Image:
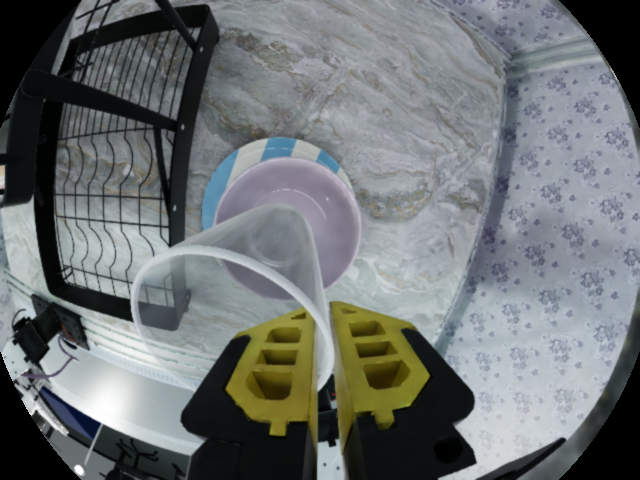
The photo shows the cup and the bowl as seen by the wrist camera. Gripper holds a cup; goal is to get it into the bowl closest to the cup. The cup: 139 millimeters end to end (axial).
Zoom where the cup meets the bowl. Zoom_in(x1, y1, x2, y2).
zoom_in(170, 90, 510, 430)
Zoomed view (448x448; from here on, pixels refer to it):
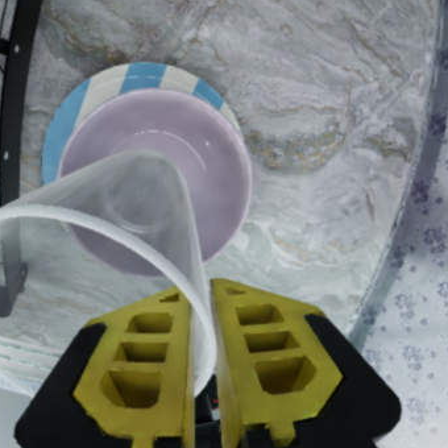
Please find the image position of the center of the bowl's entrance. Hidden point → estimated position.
[155, 191]
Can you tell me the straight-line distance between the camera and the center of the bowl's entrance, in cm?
23.3 cm
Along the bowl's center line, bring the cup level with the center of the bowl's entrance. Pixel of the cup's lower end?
[143, 184]
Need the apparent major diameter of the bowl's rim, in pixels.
189
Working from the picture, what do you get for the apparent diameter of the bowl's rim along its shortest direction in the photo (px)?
182
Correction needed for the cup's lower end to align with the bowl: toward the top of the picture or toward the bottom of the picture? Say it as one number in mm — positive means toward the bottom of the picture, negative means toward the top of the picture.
6.0
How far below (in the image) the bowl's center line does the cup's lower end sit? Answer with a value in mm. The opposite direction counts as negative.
-6.0
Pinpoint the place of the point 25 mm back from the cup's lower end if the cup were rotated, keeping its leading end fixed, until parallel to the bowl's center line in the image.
[142, 203]
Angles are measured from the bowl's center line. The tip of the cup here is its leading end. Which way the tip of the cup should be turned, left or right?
It should be turned to the left.
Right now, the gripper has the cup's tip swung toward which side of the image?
Right
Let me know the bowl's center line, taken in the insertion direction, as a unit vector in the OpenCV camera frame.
[-0.16, -0.28, 0.95]
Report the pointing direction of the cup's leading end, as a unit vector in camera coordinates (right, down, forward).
[0.00, -0.33, 0.94]
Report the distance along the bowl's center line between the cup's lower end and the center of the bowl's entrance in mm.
Hard to tell from this far: about 18 to 42 mm. A closer look would help.
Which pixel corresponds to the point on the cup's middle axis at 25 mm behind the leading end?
[135, 205]
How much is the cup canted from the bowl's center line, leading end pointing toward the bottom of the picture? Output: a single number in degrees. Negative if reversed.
-2.6
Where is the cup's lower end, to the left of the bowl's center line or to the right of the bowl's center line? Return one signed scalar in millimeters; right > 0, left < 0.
-9.2
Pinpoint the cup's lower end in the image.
[142, 192]
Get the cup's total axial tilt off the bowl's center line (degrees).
9.4
